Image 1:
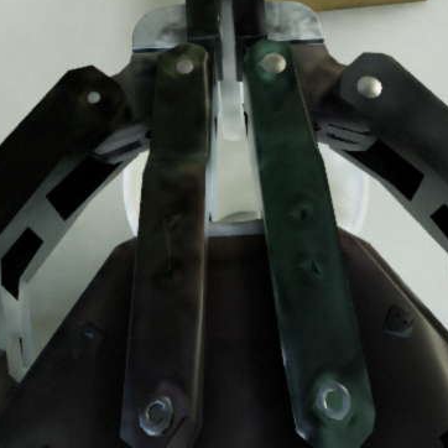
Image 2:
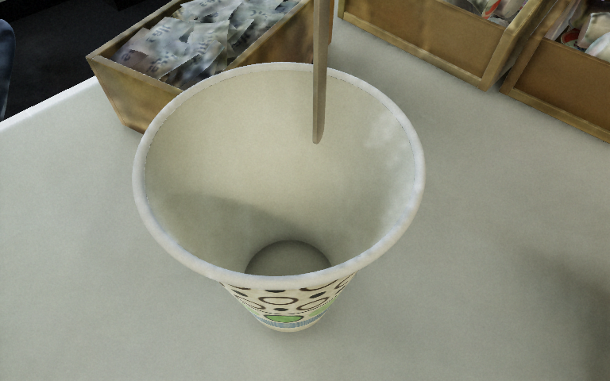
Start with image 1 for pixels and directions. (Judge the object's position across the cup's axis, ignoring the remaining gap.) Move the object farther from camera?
No
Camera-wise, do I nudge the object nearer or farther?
nearer
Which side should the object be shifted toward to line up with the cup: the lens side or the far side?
the lens side
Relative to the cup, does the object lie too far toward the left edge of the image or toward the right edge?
It lies too far toward the left edge.
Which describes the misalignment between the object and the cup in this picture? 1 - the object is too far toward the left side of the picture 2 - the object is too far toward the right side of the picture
1
